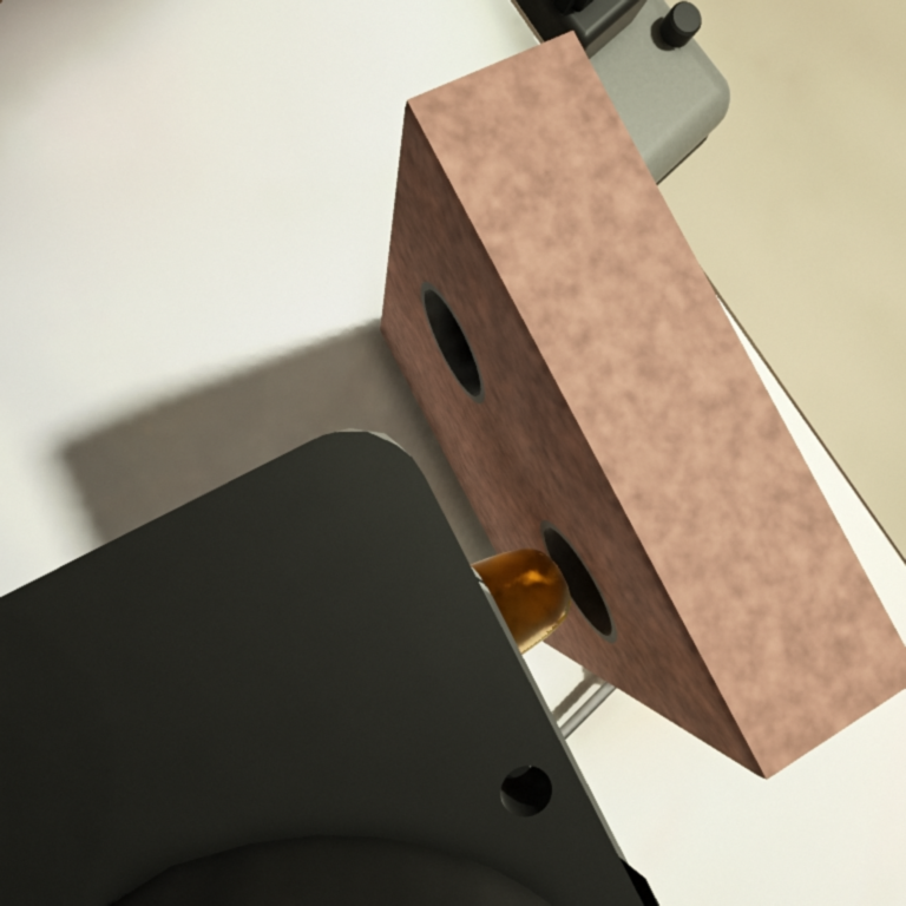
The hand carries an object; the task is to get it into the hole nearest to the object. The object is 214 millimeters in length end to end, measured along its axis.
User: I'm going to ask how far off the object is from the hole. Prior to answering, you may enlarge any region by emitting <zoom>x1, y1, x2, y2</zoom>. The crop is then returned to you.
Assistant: <zoom>490, 460, 720, 690</zoom>
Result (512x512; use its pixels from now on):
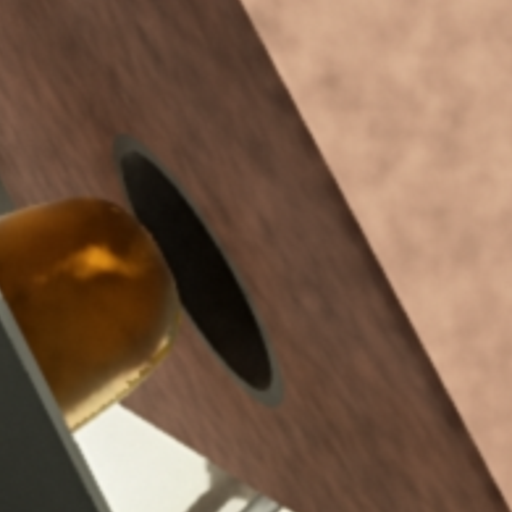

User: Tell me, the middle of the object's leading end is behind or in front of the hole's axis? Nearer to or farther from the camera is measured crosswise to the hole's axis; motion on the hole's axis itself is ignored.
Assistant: Behind

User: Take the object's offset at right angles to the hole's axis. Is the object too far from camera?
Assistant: Yes

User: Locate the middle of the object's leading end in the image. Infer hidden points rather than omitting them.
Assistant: (156, 256)

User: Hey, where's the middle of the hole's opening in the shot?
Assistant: (193, 269)

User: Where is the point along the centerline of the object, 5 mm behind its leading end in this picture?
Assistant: (113, 279)

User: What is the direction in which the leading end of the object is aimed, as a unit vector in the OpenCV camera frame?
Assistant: [0.88, -0.44, 0.14]

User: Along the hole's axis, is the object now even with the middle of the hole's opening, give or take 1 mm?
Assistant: Yes

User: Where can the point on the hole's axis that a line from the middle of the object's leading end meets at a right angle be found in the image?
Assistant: (186, 272)

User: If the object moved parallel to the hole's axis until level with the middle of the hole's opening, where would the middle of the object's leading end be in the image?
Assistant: (163, 252)

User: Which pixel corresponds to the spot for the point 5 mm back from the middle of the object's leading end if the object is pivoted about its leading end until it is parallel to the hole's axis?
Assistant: (114, 280)
